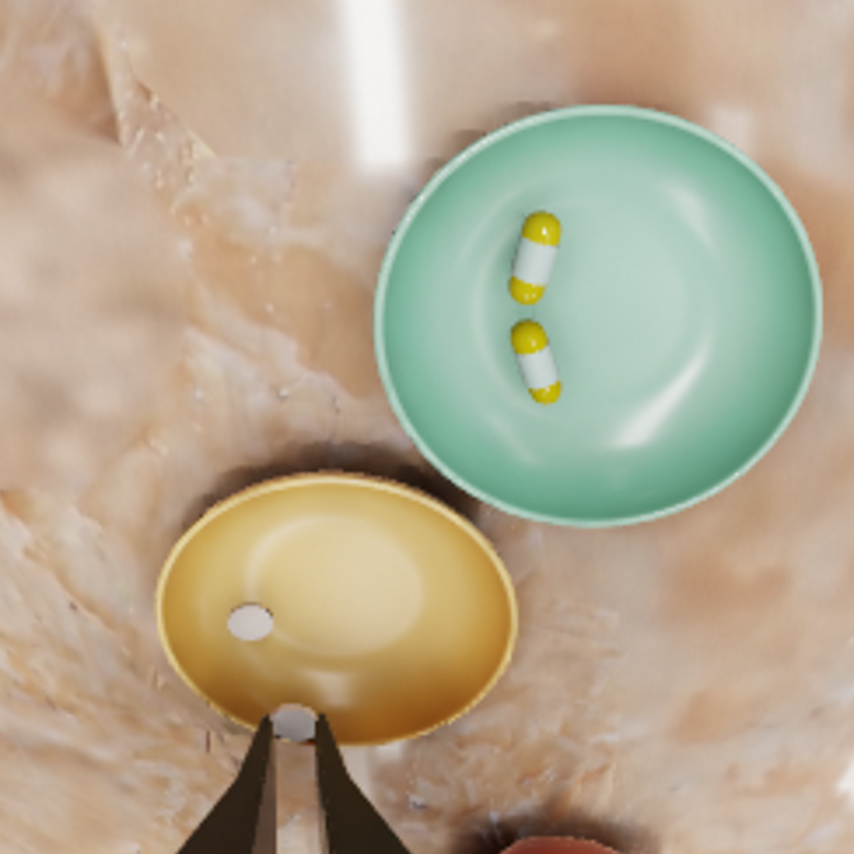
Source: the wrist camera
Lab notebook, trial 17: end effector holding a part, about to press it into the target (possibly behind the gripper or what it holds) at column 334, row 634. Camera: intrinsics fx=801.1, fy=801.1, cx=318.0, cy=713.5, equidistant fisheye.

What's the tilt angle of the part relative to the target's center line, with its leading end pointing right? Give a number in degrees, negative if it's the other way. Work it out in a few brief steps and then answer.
Leading end at (294, 715)
10 mm back along its center line: (291, 746)
If it were straight, that would be at (291, 745)
The difference has a component of 0.6 px left
At about 3.97 px/mm, that's 0.6 / 3.97 = 0.2 mm
Its back end leans asin(0.2 / 10) = 1° that way, so its leading end points right
So: 1

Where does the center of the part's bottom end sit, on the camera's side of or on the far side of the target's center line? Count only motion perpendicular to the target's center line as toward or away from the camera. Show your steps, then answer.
Leading end at (294, 715), target at (334, 634)
Gap along the axis ≈ 21.5 mm
Pushed straight in, it lands at (301, 657)
Its miss has a component of 26.3 px away from the camera
Scale that way ≈ 2.63 px/mm
Offset = 26.3 / 2.63 = 10.0 mm
So: Far side
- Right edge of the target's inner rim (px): (506, 651)
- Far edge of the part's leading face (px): (294, 730)
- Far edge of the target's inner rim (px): (322, 744)
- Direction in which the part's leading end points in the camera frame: [0.08, -0.77, 0.63]
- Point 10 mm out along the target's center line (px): (333, 660)
